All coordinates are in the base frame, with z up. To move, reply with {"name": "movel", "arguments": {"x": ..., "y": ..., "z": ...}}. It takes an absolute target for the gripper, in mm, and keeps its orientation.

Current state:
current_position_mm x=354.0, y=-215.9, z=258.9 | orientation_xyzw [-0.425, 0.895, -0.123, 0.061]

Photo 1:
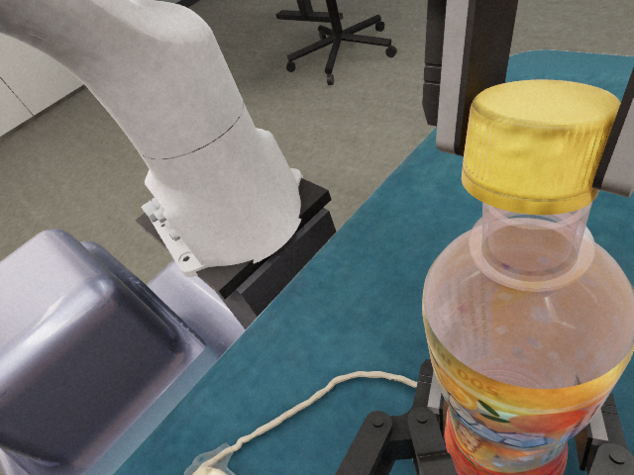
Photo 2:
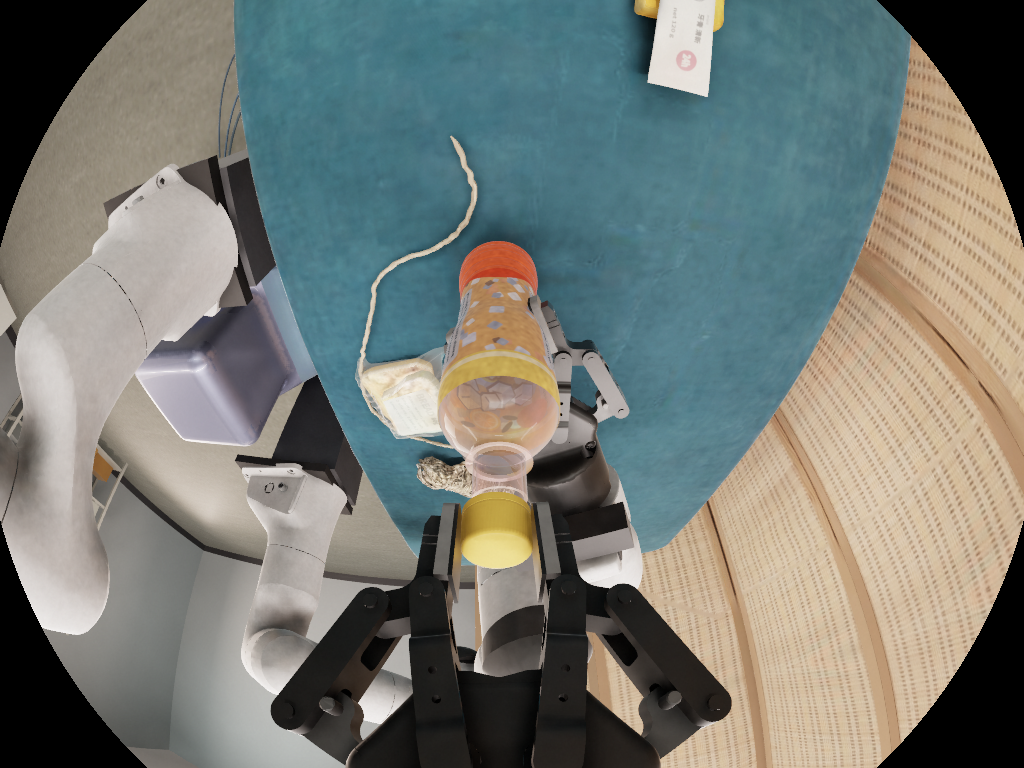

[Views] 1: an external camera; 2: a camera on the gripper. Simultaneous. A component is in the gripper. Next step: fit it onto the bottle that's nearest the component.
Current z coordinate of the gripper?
258.9 mm

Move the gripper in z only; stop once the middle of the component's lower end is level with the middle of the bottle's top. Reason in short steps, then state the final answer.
Now at x=354.0, y=-215.9, z=258.9
Move by x=0.0, y=0.0, z=-6.0
x: 354.0 + 0.0 = 354.0
y: -215.9 + 0.0 = -215.9
z: 258.9 - 6.0 = 252.9
Answer: {"name": "movel", "arguments": {"x": 354.0, "y": -215.9, "z": 252.9}}
